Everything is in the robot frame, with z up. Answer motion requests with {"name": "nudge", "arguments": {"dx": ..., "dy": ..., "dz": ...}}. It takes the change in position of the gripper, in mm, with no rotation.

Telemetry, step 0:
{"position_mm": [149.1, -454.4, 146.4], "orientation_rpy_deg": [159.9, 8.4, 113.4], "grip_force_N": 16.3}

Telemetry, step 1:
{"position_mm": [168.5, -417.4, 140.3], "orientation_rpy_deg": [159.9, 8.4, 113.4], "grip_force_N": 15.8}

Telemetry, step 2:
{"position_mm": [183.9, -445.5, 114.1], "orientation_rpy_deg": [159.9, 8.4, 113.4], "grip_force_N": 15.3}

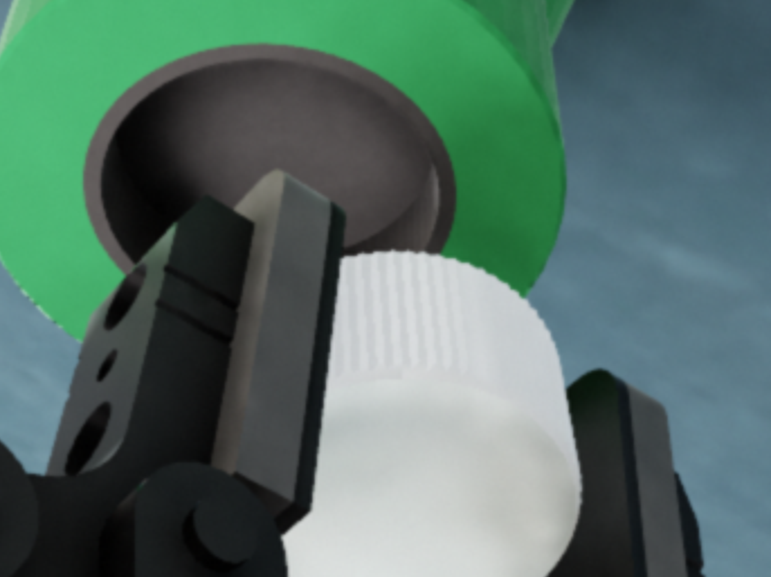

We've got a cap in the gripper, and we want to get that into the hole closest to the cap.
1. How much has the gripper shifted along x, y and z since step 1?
[15.4, -28.1, -26.2]
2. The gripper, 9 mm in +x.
{"name": "nudge", "arguments": {"dx": 9.0, "dy": 0.0, "dz": 0.0}}
